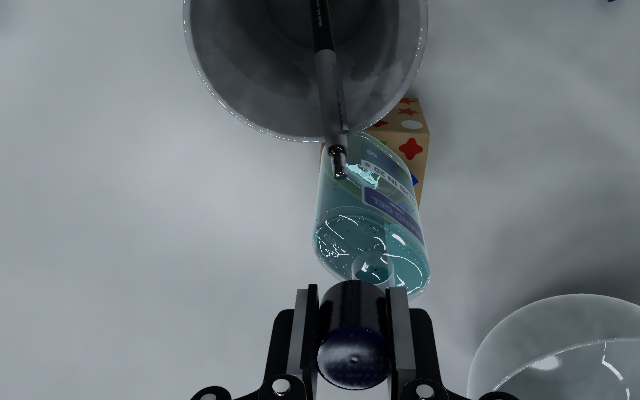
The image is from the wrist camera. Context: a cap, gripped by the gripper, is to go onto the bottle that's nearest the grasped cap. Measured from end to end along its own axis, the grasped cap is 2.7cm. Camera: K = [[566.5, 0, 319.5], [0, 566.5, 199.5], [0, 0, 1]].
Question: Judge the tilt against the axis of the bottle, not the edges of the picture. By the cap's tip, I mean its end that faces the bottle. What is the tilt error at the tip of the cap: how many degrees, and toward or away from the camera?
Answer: 4.1° away from the camera

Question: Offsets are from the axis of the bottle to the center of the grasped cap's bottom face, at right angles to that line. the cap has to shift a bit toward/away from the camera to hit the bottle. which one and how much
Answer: toward, 3 mm

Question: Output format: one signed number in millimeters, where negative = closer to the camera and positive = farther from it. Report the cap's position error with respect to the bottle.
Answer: 3

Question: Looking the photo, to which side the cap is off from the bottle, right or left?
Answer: Left

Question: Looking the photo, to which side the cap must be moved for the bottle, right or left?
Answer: Right

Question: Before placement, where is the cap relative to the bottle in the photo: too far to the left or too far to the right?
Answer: It's too far to the left.
